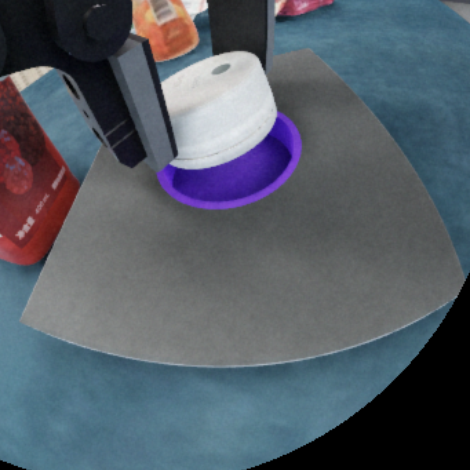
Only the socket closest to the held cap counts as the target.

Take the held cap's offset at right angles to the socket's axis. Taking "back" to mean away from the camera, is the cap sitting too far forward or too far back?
too far back
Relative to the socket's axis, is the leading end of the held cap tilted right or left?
Right
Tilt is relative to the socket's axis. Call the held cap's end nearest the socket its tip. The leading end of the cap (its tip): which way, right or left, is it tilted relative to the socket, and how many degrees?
Right, 8°
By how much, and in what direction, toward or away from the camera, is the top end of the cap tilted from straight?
7° away from the camera
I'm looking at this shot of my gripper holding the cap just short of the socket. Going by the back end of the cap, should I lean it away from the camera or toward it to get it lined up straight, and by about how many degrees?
Toward the camera, 7°
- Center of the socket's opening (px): [226, 146]
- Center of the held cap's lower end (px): [217, 126]
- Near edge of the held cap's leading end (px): [225, 163]
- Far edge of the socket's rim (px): [216, 111]
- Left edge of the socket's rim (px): [162, 162]
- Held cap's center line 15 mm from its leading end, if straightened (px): [205, 86]
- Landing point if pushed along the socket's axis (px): [219, 135]
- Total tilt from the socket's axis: 10°
